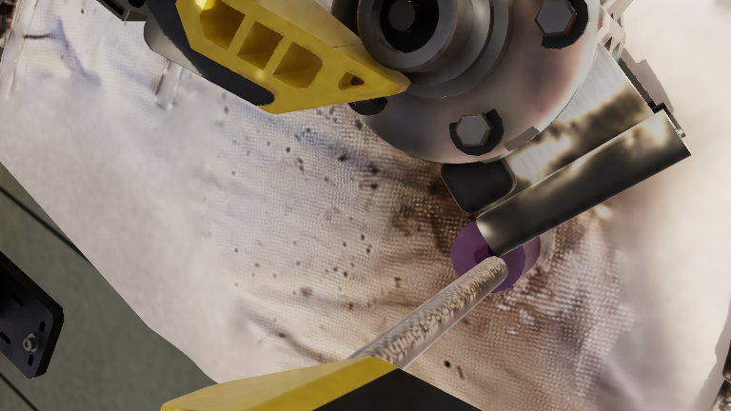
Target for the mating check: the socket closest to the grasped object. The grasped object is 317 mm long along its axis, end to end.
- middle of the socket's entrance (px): (486, 256)
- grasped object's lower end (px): (495, 268)
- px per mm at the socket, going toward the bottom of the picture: 2.1
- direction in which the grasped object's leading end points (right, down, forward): [0.47, -0.13, 0.87]
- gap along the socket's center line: 25 mm
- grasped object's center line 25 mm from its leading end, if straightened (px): (480, 279)
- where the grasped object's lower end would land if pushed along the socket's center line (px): (509, 259)
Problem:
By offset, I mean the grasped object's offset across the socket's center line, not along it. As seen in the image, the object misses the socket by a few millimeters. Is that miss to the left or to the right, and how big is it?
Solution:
To the right, 11 mm
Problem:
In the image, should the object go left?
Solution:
Yes
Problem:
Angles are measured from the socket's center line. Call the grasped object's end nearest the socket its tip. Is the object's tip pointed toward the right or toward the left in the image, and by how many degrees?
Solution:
Toward the right, 2°
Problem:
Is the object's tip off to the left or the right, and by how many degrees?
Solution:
The right, 2°
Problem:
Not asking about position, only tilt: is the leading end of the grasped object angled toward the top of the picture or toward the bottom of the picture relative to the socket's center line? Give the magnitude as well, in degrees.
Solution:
3° up
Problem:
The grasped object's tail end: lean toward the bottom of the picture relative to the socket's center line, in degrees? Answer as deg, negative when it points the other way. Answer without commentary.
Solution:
3
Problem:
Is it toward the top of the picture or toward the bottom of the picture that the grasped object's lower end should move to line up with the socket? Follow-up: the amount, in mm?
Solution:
1 mm up
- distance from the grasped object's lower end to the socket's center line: 11 mm
